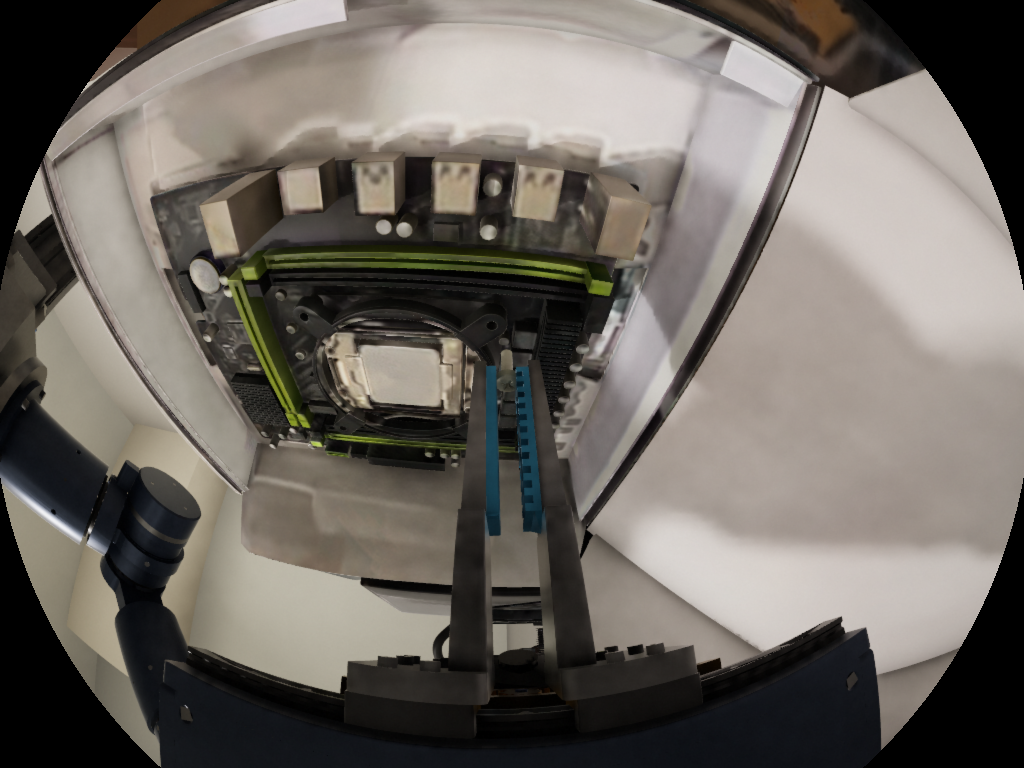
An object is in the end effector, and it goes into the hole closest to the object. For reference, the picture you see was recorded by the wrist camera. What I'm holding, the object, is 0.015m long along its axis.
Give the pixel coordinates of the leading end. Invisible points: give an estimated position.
(506, 352)

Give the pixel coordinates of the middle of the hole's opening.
(491, 325)

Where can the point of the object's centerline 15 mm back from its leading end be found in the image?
(507, 384)

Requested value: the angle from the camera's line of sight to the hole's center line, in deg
38°

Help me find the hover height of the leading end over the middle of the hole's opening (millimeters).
17.8 mm

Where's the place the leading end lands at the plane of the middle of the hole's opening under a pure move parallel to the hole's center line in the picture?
(505, 321)

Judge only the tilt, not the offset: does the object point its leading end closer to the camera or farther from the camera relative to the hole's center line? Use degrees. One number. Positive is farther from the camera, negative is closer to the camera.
0

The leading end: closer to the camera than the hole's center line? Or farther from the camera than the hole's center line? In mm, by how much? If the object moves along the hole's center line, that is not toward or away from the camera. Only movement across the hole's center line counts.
closer, 2.2 mm

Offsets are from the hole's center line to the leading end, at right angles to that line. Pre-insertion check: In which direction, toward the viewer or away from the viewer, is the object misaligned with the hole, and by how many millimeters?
Toward the viewer, 2.2 mm

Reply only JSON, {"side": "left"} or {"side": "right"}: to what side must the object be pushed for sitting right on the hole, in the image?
{"side": "left"}

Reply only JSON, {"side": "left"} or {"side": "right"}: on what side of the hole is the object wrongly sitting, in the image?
{"side": "right"}
